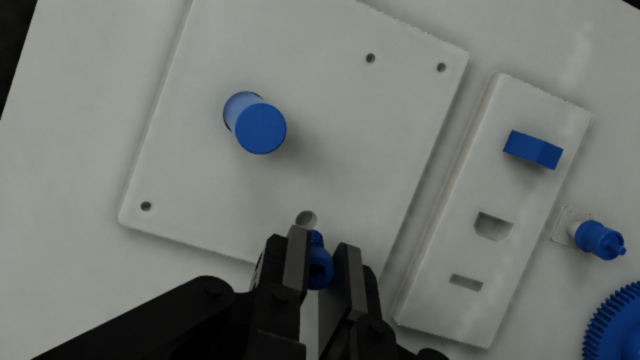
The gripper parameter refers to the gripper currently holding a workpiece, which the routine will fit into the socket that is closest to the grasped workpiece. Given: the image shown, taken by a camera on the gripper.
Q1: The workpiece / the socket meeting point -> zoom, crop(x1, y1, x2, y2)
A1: crop(250, 180, 350, 280)
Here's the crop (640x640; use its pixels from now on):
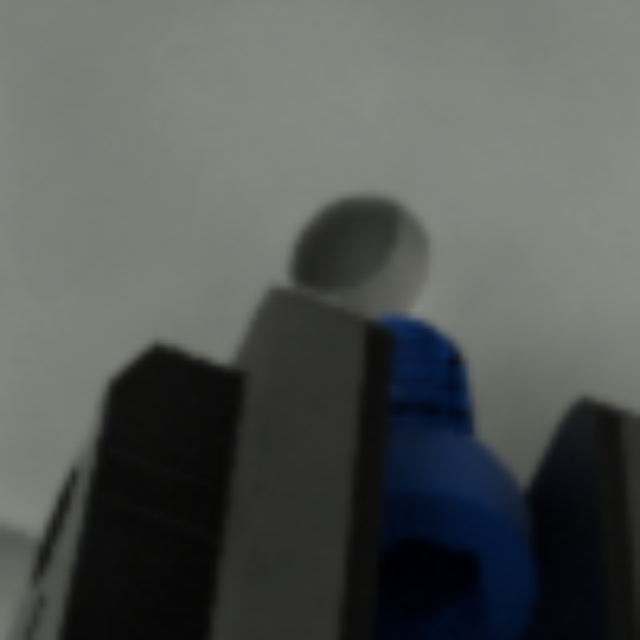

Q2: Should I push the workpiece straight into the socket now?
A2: Not yet. Swing the workpiece's tail end 10 degrees right and 5 degrees up in the image, pivoting on its leading end. Shift the workpiece 1.5 mm right and 1.7 mm up in the image. Then guide it straight in.
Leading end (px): (397,377)
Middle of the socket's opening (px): (362,265)
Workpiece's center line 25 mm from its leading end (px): (415,572)
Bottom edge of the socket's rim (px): (362,333)
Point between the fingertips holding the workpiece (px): (414,568)
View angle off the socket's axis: 21 degrees
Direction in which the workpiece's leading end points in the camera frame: [-0.05, -0.32, 0.95]
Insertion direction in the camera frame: [-0.23, -0.22, 0.95]
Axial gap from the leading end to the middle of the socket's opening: 16.7 mm
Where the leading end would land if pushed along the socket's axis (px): (339,293)
